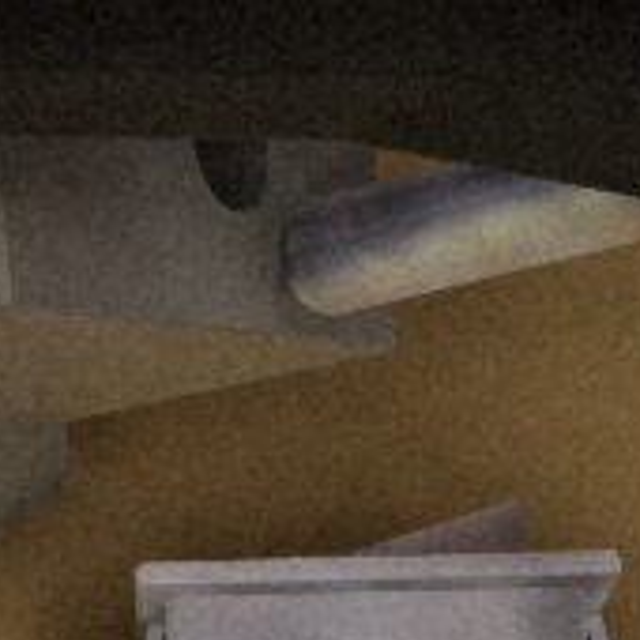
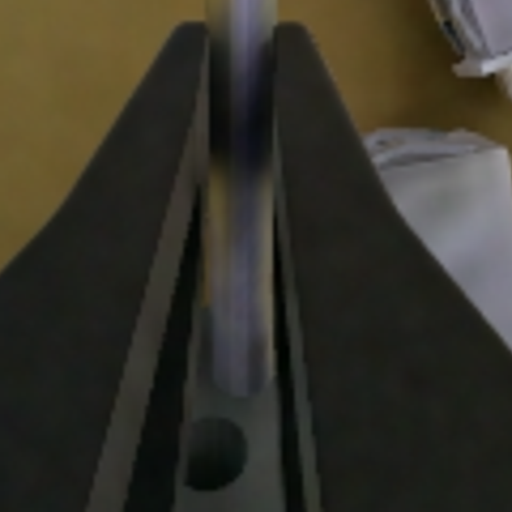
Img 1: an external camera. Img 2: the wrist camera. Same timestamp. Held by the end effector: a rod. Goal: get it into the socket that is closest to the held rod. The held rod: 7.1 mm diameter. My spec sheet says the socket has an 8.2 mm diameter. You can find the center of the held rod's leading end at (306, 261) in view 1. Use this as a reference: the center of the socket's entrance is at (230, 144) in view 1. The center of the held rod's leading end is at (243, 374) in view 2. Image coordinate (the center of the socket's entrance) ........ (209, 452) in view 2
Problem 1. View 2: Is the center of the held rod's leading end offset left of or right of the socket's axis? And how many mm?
3.6 mm right
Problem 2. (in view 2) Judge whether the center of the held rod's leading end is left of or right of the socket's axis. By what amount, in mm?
3.6 mm right
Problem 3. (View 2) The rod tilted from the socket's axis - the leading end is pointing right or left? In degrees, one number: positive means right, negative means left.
1
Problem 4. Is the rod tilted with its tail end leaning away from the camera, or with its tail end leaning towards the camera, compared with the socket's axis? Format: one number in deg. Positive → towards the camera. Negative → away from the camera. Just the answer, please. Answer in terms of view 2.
-1
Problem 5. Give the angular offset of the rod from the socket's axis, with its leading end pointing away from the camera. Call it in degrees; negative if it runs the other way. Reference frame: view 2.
-1
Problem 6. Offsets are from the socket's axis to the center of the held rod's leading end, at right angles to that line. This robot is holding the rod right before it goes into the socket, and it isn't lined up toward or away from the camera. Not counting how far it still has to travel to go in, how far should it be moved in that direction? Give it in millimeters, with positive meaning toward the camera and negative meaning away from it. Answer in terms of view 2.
+8.6 mm
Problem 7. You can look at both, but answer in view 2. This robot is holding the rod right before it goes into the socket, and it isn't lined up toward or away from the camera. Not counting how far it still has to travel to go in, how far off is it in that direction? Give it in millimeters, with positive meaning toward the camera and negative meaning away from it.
-8.6 mm
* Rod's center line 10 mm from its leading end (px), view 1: (454, 223)
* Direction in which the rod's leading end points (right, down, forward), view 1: [-0.75, 0.10, 0.65]
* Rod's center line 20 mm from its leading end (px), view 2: (242, 237)
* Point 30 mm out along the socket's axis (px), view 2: (210, 234)
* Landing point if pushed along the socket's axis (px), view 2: (243, 377)
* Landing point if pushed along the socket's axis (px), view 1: (301, 263)
